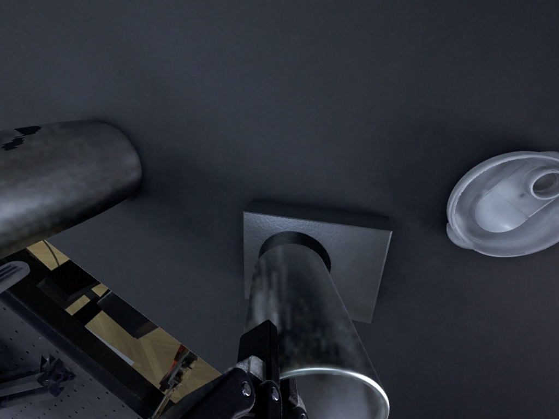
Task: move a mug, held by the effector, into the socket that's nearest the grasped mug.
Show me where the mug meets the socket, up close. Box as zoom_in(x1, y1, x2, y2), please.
zoom_in(130, 139, 410, 419)
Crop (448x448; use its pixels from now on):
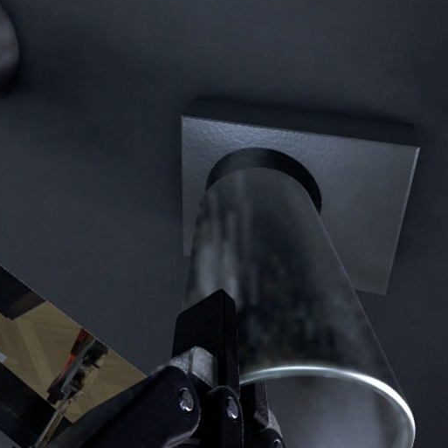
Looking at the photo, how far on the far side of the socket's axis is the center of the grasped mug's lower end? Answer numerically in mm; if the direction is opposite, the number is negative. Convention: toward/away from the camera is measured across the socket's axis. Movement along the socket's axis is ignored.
5.7
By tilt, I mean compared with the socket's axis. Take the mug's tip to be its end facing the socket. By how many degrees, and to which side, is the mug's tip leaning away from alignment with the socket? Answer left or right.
16 degrees, left
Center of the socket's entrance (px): (261, 199)
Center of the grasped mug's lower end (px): (254, 215)
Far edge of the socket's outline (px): (248, 242)
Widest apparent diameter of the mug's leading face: 115 px
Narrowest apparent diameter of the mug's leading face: 93 px
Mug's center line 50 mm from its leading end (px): (264, 280)
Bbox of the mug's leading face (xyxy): [197, 166, 311, 259]
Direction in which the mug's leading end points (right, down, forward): [-0.06, -0.42, 0.91]
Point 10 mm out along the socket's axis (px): (258, 209)
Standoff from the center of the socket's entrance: 9.4 mm
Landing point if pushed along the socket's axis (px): (257, 206)
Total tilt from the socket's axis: 17°
